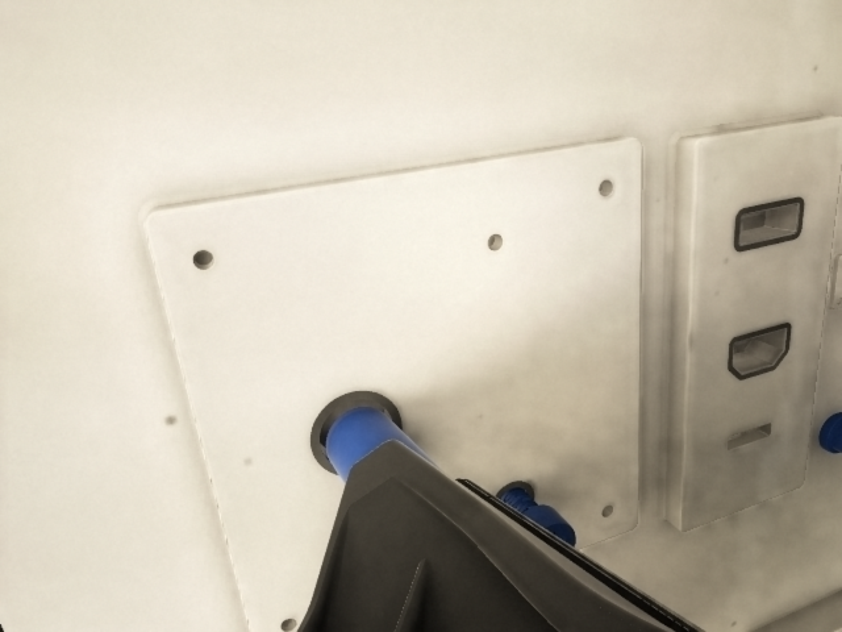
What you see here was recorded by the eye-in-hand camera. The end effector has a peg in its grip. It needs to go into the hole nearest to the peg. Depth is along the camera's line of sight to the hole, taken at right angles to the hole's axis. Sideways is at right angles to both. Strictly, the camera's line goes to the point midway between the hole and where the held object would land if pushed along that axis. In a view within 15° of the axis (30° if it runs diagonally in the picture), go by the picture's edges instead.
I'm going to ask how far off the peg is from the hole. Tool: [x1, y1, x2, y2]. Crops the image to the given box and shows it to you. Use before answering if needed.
[280, 390, 420, 530]
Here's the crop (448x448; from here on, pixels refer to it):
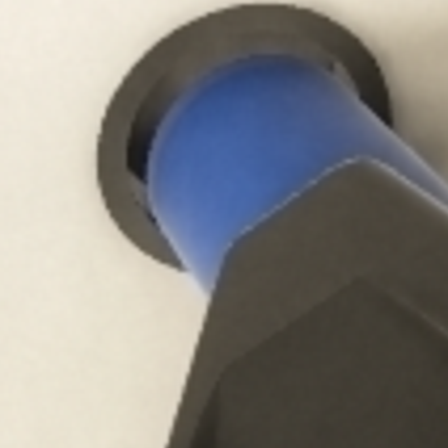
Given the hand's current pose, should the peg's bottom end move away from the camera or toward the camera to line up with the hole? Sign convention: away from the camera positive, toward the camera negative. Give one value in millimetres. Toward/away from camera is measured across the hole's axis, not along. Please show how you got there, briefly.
Leading end at [256, 160], hole at [247, 142]
Gap along the axis ≈ 2.3 mm
Pushed straight in, it lands at [248, 145]
Its miss has a component of 2.2 px away from the camera
Scale that way ≈ 12.19 px/mm
Offset = 2.2 / 12.19 = 0.2 mm
Final answer: -0.2
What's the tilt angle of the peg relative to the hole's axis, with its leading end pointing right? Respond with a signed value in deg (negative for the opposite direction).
-5
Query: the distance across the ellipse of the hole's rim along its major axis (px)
248 px
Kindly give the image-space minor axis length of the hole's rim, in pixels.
208 px
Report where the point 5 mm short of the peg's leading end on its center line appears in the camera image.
[279, 187]
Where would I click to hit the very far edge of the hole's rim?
[297, 232]
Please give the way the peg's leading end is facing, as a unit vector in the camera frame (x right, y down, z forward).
[-0.39, -0.19, 0.90]
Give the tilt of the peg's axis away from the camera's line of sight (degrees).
29 degrees
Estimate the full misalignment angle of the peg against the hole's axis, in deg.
6 degrees
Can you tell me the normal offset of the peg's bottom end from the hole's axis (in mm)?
0.2 mm
